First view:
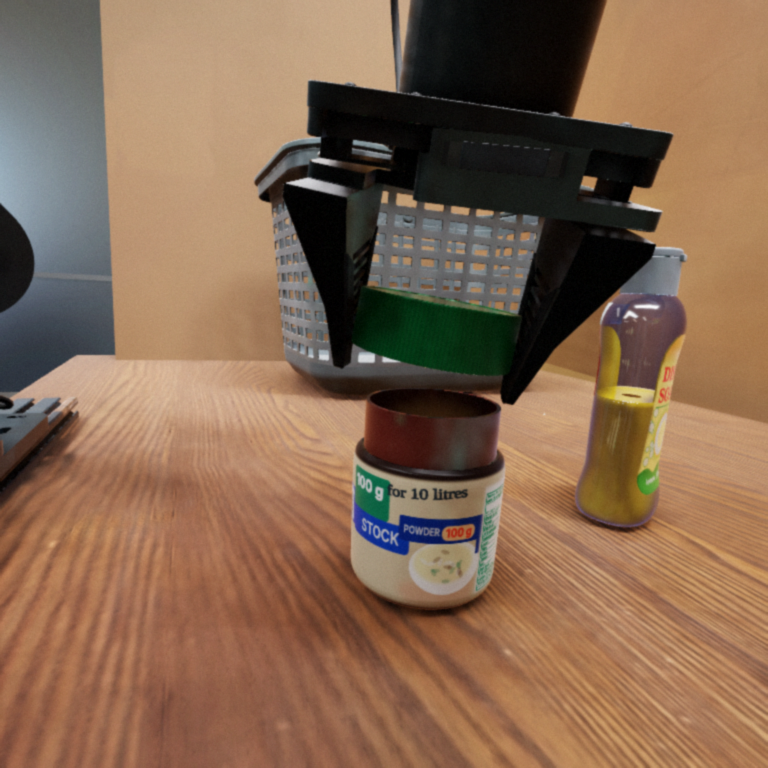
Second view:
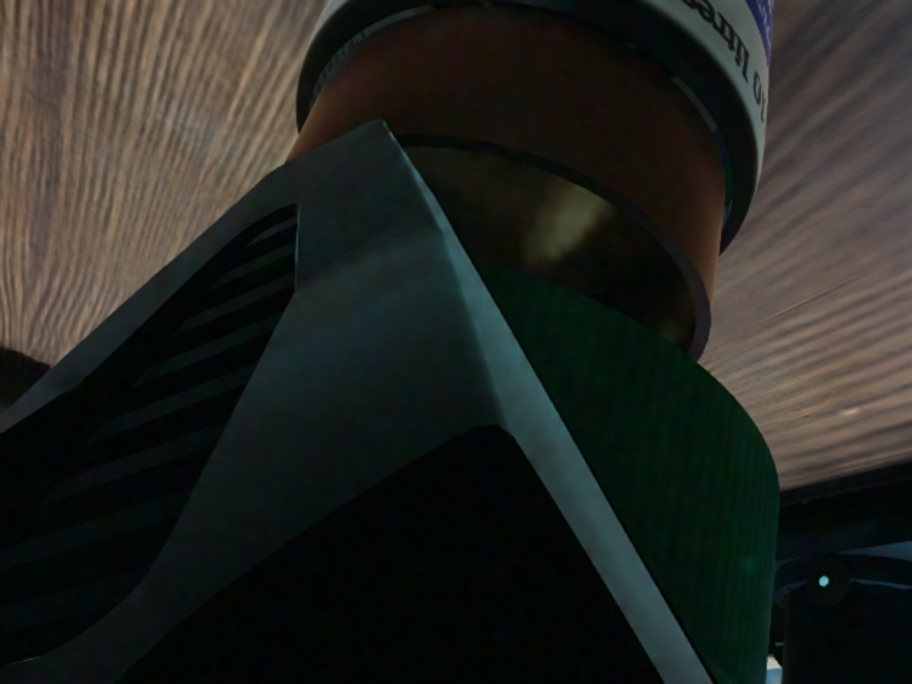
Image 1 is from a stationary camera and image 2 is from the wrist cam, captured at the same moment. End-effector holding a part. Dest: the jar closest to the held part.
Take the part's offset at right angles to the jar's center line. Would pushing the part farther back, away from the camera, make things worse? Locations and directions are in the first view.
No
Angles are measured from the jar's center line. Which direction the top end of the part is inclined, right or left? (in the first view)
It is inclined to the right.
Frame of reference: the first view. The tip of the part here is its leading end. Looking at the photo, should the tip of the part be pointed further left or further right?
It should be pointed further right.
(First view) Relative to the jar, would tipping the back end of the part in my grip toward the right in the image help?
No
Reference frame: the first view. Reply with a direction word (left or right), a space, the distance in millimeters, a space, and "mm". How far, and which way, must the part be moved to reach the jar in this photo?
right 3 mm
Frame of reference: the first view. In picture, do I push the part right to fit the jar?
Yes
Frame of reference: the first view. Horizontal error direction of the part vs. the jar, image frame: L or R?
L
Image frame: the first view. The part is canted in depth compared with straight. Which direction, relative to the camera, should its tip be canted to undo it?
Toward the camera
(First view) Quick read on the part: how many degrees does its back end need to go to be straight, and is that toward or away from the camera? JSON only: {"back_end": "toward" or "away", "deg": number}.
{"back_end": "away", "deg": 2}
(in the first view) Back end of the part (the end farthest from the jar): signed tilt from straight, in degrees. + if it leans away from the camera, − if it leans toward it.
-2°
